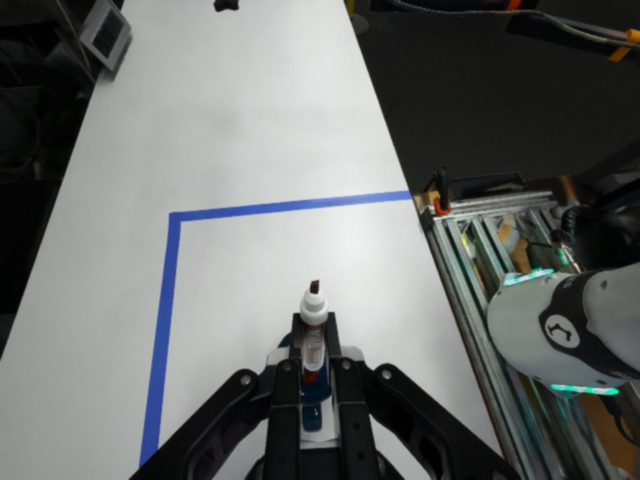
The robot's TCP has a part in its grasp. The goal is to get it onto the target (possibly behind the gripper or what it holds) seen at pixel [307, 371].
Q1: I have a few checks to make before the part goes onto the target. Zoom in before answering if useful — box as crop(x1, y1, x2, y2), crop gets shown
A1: crop(260, 310, 360, 410)
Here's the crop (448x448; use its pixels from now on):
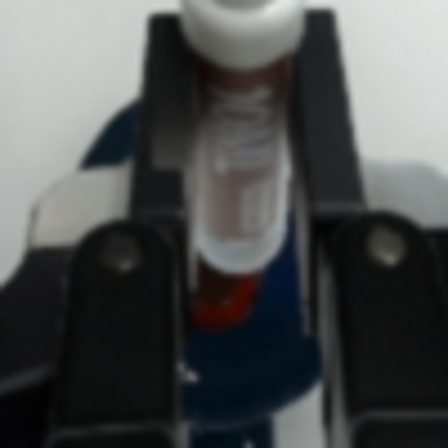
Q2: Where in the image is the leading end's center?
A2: [239, 224]
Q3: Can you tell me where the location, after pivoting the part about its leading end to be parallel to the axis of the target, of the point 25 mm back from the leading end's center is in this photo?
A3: [239, 230]
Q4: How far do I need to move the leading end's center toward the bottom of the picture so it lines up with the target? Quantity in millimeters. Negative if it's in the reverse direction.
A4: 9.3
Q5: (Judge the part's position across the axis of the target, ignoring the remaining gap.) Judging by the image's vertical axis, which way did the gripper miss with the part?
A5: Up
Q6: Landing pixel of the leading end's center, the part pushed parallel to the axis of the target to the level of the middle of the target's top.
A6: [239, 223]
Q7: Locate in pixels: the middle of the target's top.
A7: [213, 277]
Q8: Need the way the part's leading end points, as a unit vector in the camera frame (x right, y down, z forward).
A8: [-0.03, 0.71, 0.70]
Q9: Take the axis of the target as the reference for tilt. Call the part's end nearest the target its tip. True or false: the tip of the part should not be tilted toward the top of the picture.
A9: False
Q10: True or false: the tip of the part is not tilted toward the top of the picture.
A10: True
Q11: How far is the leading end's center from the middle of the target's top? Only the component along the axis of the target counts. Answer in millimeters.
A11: Unclear from nearly end-on: about 0 to 17 mm. A look from the side would settle it.
